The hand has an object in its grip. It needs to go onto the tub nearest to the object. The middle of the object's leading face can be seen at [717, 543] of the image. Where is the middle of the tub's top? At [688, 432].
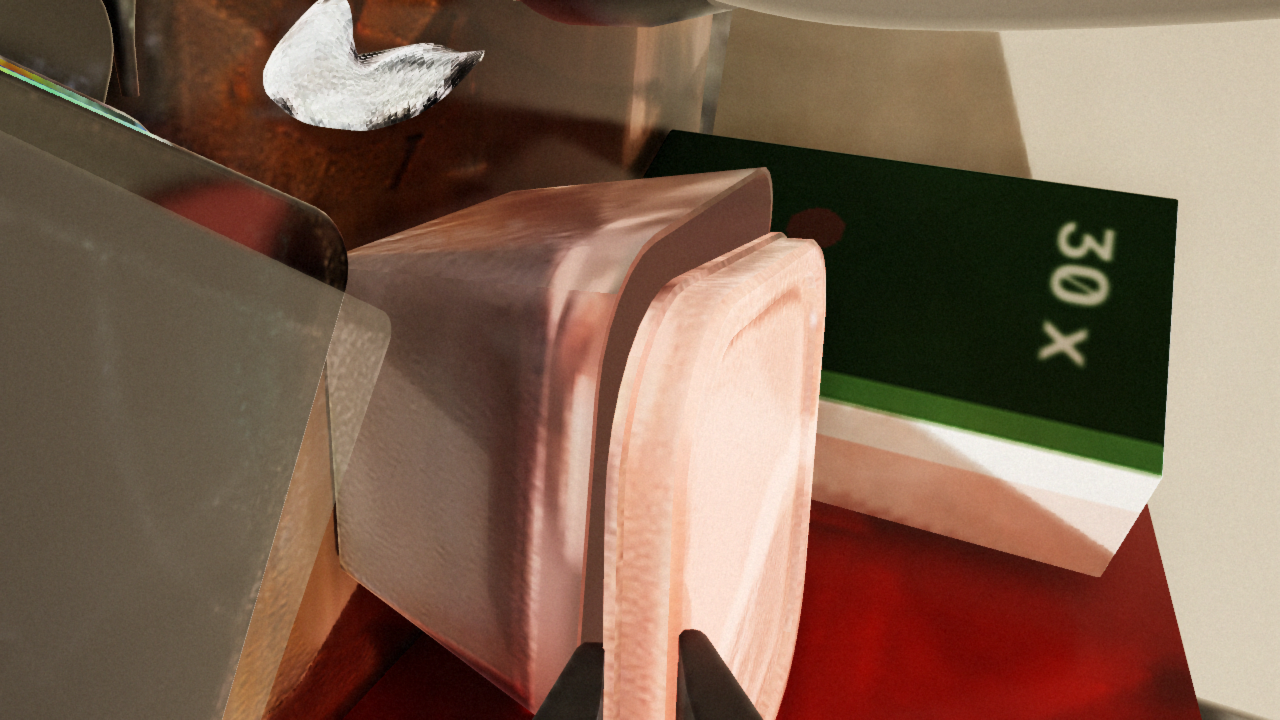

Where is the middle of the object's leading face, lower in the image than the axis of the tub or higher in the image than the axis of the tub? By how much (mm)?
lower, 18.7 mm

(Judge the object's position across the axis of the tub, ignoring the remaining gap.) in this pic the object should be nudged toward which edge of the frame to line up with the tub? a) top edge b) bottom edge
a

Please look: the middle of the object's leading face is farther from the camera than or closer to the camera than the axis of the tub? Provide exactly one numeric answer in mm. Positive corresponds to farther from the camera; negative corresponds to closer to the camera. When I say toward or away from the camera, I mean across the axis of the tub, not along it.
-14.2

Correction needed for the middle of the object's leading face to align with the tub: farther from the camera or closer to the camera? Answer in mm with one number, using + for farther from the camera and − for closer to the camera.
+14.2

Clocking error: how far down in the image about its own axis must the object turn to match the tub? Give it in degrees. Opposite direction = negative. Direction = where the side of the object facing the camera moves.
+7

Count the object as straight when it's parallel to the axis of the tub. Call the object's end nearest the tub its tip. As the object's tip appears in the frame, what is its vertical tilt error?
Tip tilted down

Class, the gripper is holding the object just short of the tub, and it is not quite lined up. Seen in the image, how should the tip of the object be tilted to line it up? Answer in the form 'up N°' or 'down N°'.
up 6°

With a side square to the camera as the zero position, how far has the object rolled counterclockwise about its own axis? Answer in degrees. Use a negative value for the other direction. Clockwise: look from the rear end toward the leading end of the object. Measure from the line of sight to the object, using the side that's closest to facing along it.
+27

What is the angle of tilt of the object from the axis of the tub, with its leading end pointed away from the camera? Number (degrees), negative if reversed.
+2
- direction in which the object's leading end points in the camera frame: [-0.94, -0.11, 0.33]
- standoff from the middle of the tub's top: 14.0 mm
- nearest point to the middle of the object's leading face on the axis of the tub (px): [754, 449]
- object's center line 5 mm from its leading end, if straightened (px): [743, 551]
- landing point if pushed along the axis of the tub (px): [645, 521]
